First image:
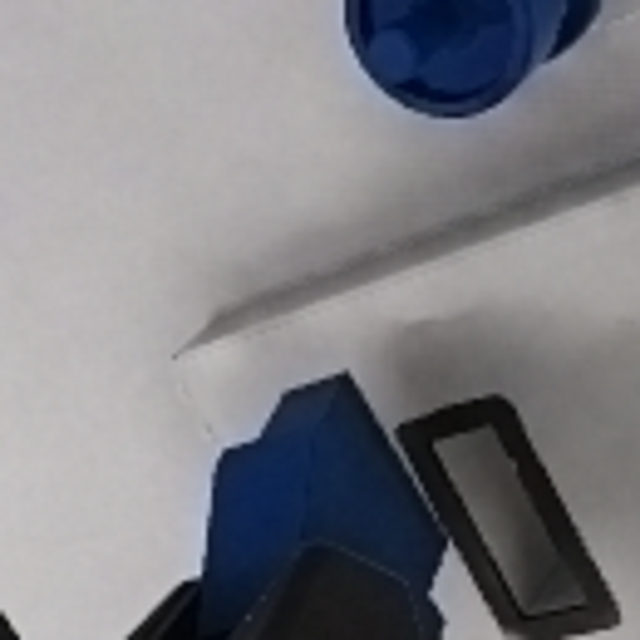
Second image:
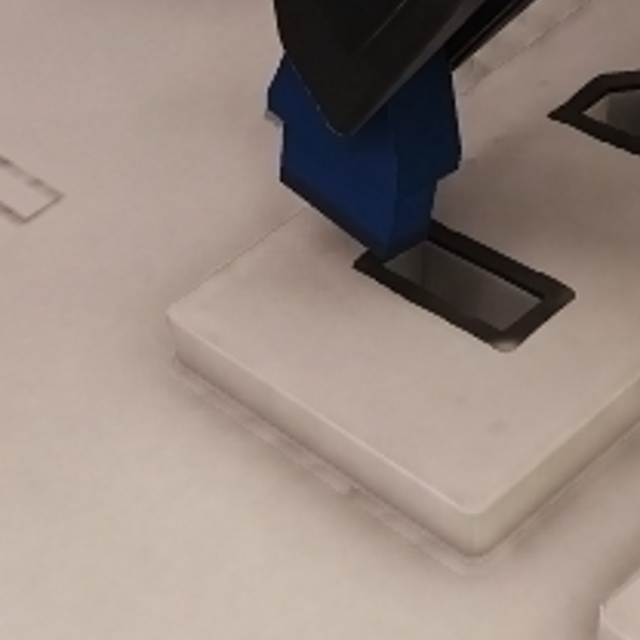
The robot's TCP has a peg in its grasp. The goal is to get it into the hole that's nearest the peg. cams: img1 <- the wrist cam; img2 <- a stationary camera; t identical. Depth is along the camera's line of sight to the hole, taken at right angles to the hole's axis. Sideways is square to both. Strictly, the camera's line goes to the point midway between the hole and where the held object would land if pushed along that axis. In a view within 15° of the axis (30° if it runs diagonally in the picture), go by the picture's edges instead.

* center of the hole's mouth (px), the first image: x=508, y=526
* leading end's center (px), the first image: x=367, y=468
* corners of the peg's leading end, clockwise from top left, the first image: x=282, y=392, x=348, y=370, x=449, y=541, x=385, y=558
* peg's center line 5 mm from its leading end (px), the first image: x=351, y=503
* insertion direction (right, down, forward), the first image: [0.42, -0.43, 0.80]
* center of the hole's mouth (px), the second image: x=459, y=278
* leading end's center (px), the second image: x=351, y=209
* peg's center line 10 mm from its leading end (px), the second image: x=360, y=134
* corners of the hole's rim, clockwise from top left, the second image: x=376, y=262, x=420, y=229, x=548, y=295, x=503, y=332
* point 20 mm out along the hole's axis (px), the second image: x=455, y=128
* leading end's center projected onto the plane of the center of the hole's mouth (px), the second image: x=357, y=260
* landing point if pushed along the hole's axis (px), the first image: x=403, y=425
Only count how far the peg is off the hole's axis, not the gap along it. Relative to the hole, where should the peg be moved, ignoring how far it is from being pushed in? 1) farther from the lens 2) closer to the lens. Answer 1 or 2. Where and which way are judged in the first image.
1
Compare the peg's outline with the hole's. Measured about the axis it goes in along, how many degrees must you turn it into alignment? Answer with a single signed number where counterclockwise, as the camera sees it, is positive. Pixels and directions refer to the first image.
+3 degrees
